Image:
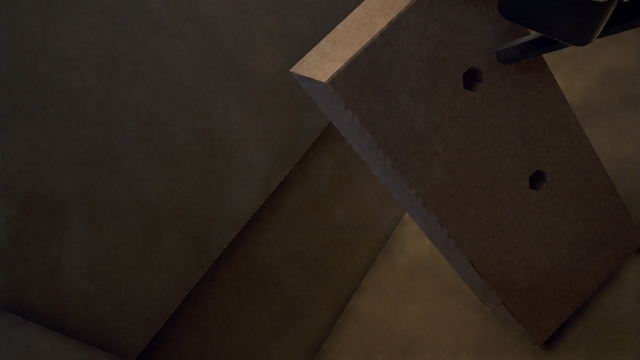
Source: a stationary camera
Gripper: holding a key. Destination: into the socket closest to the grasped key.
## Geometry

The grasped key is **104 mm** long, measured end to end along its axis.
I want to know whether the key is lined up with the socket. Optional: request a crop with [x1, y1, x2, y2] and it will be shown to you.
[430, 0, 560, 130]
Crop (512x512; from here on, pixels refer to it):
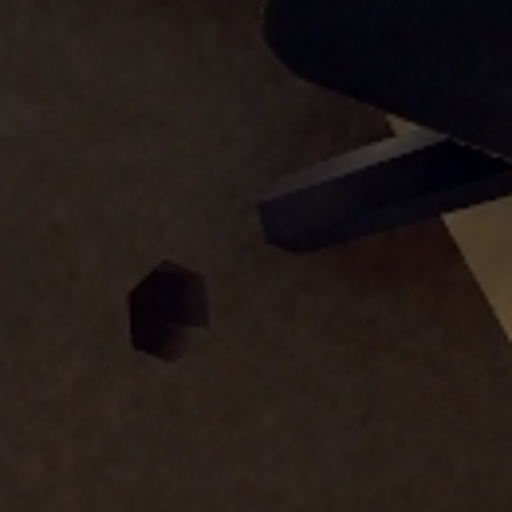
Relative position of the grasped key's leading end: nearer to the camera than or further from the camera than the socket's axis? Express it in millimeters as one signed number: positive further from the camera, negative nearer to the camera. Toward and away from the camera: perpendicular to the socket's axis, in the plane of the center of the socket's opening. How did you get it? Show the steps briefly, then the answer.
Leading end at (288, 216), socket at (168, 312)
Gap along the axis ≈ 2.5 mm
Pushed straight in, it lands at (264, 214)
Its miss has a component of 75.0 px further from the camera
Scale that way ≈ 12.28 px/mm
Offset = 75.0 / 12.28 = 6.1 mm
Answer: 6.1
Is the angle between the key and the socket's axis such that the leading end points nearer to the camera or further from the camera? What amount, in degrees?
Further, 6°
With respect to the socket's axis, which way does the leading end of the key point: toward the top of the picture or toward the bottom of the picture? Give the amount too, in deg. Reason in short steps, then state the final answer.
Leading end at (288, 216)
10 mm back along its center line: (383, 186)
If it were straight, that would be at (390, 225)
The difference has a component of 38.1 px toward the top of the picture
At about 16.72 px/mm, that's 38.1 / 16.72 = 2.3 mm
Its rear end leans asin(2.3 / 10) = 13° that way, so its leading end points toward the bottom of the picture
Answer: Down, 13°
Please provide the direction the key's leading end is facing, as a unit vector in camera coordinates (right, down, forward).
[-0.25, -0.05, 0.97]
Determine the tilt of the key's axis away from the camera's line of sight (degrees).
35°
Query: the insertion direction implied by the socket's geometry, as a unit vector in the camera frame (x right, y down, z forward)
[-0.32, -0.28, 0.91]
